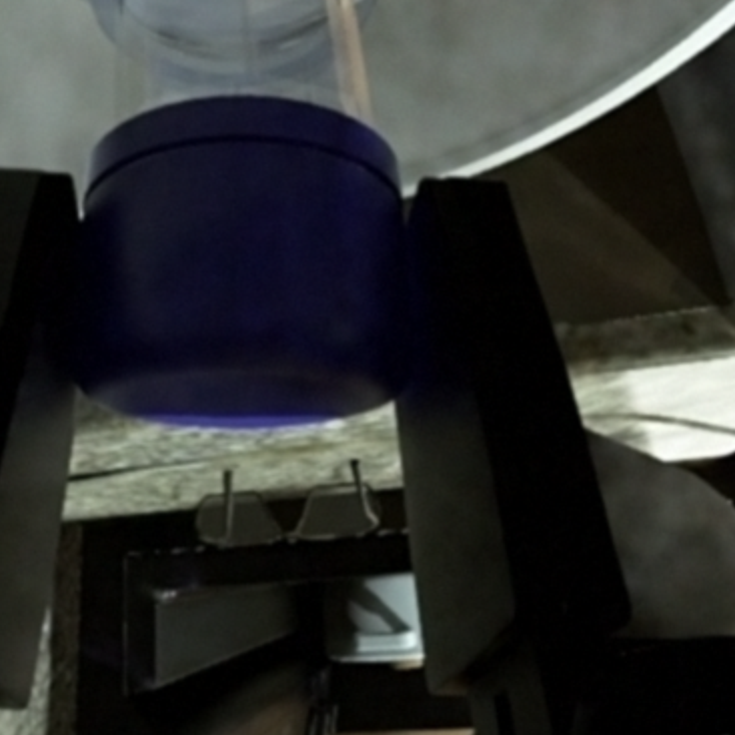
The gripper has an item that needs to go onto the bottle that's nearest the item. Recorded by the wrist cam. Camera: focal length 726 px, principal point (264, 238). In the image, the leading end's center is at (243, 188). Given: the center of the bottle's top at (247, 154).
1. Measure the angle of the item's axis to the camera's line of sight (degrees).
60.7

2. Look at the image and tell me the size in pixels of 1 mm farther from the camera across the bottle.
5.2

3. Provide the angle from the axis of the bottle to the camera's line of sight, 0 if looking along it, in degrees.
58.7

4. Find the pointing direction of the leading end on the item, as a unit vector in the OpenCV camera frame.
[-0.01, -0.90, 0.43]

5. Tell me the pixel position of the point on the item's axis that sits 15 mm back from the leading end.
(243, 328)

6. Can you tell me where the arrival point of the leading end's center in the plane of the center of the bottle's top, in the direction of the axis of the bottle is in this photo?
(242, 169)

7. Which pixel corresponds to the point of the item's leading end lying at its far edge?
(248, 252)

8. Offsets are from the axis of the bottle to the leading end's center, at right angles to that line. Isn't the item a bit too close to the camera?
No

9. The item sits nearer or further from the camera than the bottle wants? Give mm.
Further, 3.0 mm.

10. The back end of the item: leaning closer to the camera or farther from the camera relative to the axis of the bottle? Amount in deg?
0.7 deg closer

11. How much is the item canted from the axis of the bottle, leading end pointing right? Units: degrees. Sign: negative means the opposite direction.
+3.4

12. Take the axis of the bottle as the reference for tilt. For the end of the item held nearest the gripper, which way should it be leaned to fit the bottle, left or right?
right

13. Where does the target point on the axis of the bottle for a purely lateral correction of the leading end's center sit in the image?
(248, 173)

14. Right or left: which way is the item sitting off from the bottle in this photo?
left

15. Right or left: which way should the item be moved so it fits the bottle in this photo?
right

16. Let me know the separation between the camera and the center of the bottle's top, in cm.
7.3 cm
